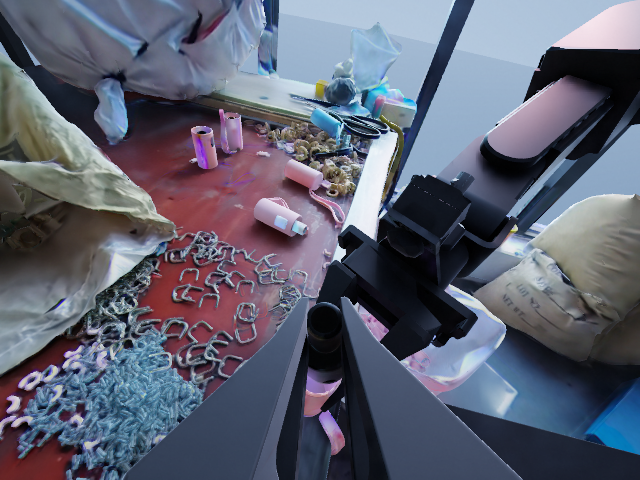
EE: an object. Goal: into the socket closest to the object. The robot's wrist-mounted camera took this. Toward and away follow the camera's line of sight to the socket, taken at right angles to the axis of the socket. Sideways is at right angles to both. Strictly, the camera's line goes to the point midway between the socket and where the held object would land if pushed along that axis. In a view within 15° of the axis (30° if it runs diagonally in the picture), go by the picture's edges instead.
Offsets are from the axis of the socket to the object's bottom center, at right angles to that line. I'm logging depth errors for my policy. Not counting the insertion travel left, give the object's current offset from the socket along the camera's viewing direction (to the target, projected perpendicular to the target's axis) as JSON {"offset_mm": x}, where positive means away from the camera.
{"offset_mm": -1.5}
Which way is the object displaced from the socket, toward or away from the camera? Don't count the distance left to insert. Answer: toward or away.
toward
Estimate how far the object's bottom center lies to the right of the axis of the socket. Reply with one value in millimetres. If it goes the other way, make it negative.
1.4
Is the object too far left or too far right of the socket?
right
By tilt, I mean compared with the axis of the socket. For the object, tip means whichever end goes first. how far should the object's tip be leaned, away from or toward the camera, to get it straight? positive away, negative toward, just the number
-10°
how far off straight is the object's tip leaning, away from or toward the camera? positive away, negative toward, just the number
+10°
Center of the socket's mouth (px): (318, 367)
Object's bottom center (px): (325, 355)
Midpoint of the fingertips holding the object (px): (324, 307)
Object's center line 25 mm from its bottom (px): (325, 341)
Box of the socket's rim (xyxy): [295, 345, 340, 392]
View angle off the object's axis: 14 degrees
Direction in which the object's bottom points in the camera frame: [0.03, 0.62, 0.78]
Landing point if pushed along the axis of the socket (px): (319, 371)
